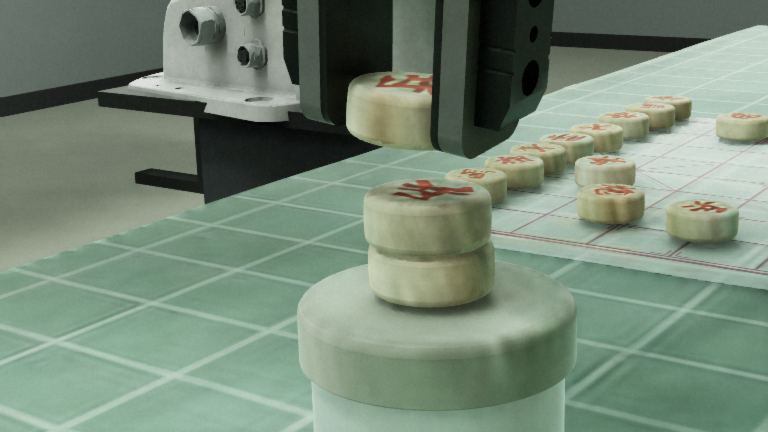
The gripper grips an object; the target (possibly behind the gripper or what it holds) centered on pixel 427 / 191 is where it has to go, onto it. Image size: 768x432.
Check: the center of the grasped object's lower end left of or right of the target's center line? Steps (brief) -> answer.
Lower end at x=410, y=134, target at x=427, y=191
Gap along the axis ≈ 11.3 mm
Pushed straight on, it lands at x=411, y=191
Its miss has a component of 15.8 px left
Scale that way ≈ 5.1 px/mm
Offset = 15.8 / 5.1 = 3.1 mm
Answer: Left
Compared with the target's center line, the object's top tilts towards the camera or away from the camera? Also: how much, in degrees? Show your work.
Lower end at x=410, y=134
10 mm back along its center line: x=414, y=84
If it were straight, that would be at x=408, y=83
The difference has a component of 0.5 px towards the camera
At about 0.81 px/mm, that's 0.5 / 0.81 = 0.6 mm
Its top leans asin(0.6 / 10) = 3° that way, so its lower end points away from the camera
Answer: Towards, 3 degrees
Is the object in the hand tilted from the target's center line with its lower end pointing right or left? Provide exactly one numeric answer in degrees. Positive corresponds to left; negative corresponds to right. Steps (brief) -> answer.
Lower end at x=410, y=134
10 mm back along its center line: x=414, y=84
If it were straight, that would be at x=408, y=83
The difference has a component of 5.3 px right
At about 5.23 px/mm, that's 5.3 / 5.23 = 1.0 mm
Its top leans asin(1.0 / 10) = 6° that way, so its lower end points left
Answer: 6
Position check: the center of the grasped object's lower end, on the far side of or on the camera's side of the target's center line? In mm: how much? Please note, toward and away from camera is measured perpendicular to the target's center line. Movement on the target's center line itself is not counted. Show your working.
Lower end at x=410, y=134, target at x=427, y=191
Gap along the axis ≈ 11.3 mm
Pushed straight on, it lands at x=411, y=191
Its miss has a component of 0.2 px away from the camera
Scale that way ≈ 1.23 px/mm
Offset = 0.2 / 1.23 = 0.2 mm
Answer: Far side, 0.2 mm
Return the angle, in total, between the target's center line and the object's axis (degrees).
7 degrees
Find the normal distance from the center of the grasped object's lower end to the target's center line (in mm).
3.1 mm
